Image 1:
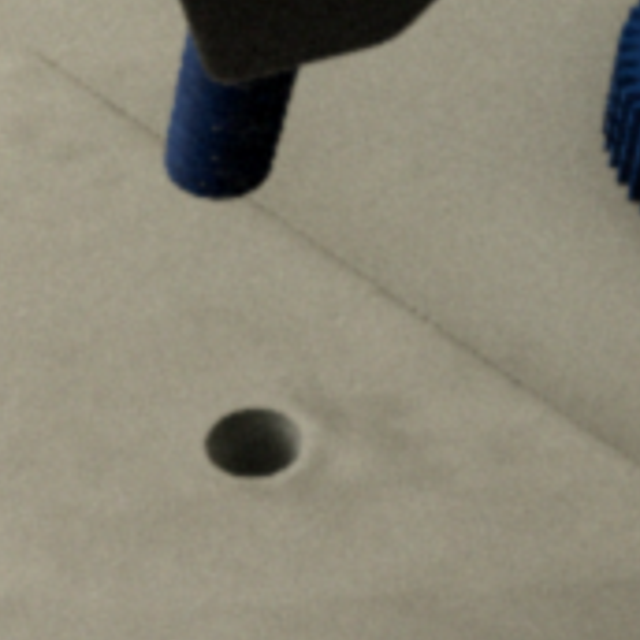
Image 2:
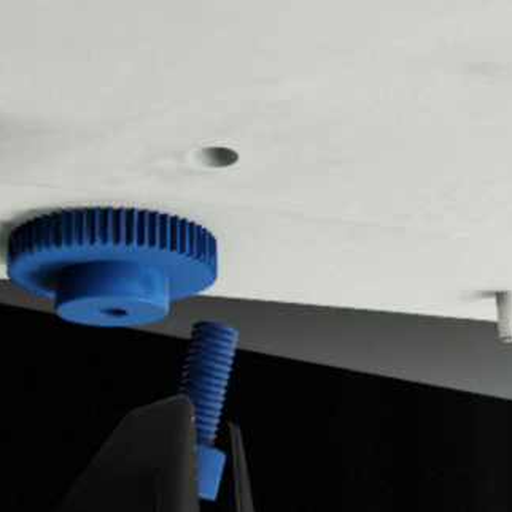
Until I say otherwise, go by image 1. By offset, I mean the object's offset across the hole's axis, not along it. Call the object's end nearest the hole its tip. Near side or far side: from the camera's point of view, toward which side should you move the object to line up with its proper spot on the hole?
Far side
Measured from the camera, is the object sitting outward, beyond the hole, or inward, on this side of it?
Inward
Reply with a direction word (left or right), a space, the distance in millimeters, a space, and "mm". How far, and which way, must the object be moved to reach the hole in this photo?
right 2.4 mm
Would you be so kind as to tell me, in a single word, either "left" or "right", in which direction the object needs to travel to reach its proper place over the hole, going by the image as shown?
right
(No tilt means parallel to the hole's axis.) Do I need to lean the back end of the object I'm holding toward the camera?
No.
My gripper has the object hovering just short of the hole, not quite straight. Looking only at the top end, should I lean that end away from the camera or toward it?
Away from the camera.
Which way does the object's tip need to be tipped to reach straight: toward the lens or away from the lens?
Toward the lens, by 8°.
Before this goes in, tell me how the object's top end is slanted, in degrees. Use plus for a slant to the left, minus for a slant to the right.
-12°
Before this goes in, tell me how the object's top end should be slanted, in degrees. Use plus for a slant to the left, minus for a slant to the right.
+12°
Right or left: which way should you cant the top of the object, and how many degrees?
Left, 12 degrees
